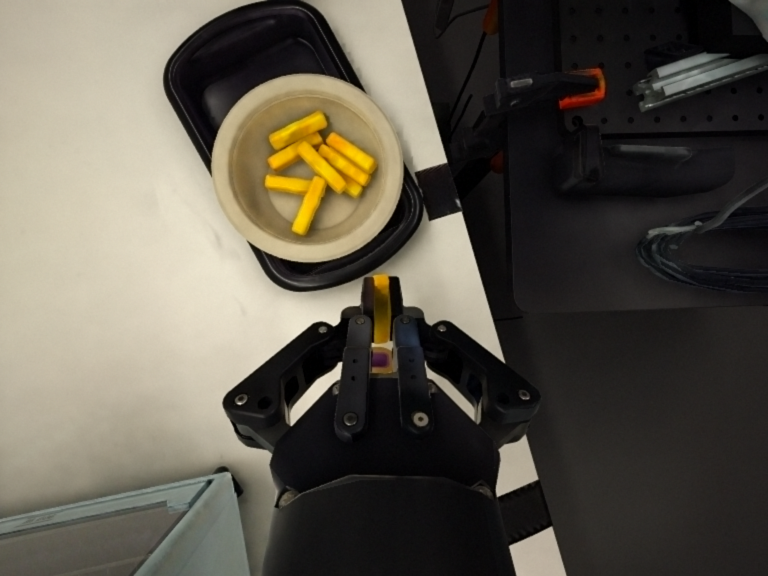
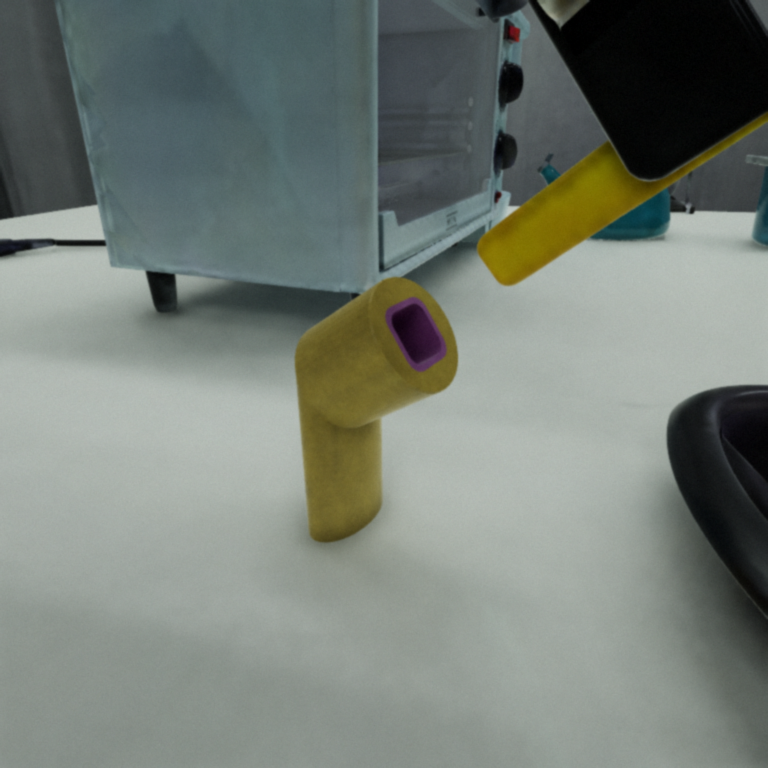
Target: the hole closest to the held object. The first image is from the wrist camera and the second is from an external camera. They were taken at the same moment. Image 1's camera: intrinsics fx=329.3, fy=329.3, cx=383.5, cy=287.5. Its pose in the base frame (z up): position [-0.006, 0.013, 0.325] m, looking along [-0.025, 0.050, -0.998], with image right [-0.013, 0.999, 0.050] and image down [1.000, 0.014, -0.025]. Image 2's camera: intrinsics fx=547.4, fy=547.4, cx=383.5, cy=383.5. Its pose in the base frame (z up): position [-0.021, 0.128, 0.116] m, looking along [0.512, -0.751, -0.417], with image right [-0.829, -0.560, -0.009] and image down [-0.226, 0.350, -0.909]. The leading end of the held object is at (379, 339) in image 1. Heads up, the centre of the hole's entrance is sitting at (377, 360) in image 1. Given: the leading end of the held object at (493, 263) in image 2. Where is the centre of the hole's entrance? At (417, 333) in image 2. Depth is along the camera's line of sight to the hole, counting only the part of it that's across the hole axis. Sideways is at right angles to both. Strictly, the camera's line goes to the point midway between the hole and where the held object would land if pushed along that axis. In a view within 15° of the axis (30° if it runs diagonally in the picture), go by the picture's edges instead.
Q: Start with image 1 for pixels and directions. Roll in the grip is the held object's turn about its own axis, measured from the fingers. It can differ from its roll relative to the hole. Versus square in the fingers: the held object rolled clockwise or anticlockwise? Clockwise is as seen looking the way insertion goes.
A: Anticlockwise

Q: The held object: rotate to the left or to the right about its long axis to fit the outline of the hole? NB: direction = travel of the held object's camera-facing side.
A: Left

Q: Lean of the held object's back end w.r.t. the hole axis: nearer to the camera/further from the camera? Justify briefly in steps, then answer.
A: If it were straight, the held object would be seen about 48° from end-on
It's seen about 44° from end-on
Its back end leans 48 - 44 = 4° nearer to the camera, so its leading end points further from the camera
Final answer: Nearer

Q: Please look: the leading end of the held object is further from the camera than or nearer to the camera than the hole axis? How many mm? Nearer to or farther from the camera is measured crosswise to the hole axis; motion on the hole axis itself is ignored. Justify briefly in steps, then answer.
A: Image 1: leading end at (379, 339), hole at (377, 360)
Image 2: leading end at (493, 263), hole at (417, 333)
Let g be the gap along the axis, d the offset away from image 1's camera, and s the offset to the right in image 1
s ≈ 0.7 mm
In image 1 it looks 14.4 mm out along the axis: 0.7 g + 0.71 d = 14.4
In image 2 it looks -5.1 mm across the axis (down is positive): 1.0 d - 0.05 s = -5.1
Solving: g = 25.7 mm, d = -5.1 mm
Final answer: Nearer, 5.1 mm

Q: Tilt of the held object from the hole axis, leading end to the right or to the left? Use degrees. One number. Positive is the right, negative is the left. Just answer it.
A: 1

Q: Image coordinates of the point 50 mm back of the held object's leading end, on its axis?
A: (381, 282)

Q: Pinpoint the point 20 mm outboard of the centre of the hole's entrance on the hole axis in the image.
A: (378, 340)

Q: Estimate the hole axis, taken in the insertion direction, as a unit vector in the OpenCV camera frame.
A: [-0.04, 0.84, 0.55]

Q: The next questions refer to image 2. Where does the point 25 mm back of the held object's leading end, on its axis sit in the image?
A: (603, 186)

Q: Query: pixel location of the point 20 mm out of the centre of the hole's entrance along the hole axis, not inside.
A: (484, 296)

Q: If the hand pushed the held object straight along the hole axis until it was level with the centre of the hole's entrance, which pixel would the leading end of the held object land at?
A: (406, 314)

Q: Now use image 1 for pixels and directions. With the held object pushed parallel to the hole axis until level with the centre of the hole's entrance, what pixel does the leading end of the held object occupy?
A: (378, 365)

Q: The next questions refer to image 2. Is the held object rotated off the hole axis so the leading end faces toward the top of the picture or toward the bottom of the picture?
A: Down

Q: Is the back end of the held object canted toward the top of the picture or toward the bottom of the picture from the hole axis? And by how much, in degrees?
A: Up, 4 degrees

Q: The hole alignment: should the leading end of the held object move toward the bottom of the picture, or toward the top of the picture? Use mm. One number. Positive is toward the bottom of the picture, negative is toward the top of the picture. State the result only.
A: 5.1
